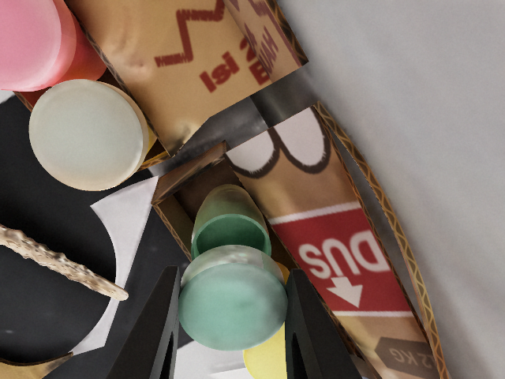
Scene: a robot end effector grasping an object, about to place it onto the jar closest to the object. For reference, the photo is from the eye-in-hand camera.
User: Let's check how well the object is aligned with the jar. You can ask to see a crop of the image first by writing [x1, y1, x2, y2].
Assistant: [130, 160, 340, 370]
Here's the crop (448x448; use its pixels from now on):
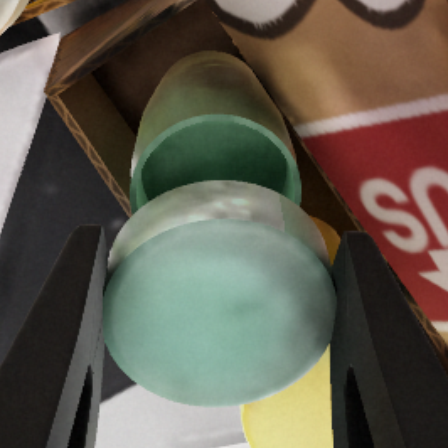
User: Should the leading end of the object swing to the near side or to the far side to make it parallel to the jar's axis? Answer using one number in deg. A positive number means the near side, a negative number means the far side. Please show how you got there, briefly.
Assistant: Leading end at (219, 274)
10 mm back along its center line: (220, 325)
If it were straight, that would be at (222, 316)
The difference has a component of 9.7 px to the far side
At about 7.04 px/mm, that's 9.7 / 7.04 = 1.4 mm
Its rear end leans asin(1.4 / 10) = 8° that way, so its leading end points to the near side
Answer: -8
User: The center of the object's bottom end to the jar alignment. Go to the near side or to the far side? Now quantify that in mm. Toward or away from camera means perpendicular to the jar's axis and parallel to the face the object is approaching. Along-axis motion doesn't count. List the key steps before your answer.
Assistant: Leading end at (219, 274), jar at (216, 195)
Gap along the axis ≈ 8.4 mm
Pushed straight on, it lands at (217, 245)
Its miss has a component of 49.3 px to the far side
Scale that way ≈ 6.19 px/mm
Offset = 49.3 / 6.19 = 8.0 mm
Answer: near side, 8.0 mm
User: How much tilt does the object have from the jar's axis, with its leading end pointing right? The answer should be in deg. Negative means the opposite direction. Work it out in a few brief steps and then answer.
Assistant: Leading end at (219, 274)
10 mm back along its center line: (220, 325)
If it were straight, that would be at (222, 316)
The difference has a component of 2.1 px left
At about 8.01 px/mm, that's 2.1 / 8.01 = 0.3 mm
Its rear end leans asin(0.3 / 10) = 2° that way, so its leading end points right
Answer: +2
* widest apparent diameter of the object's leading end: 222 px
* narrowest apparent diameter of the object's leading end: 181 px
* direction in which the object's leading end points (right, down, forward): [-0.07, -0.37, 0.93]
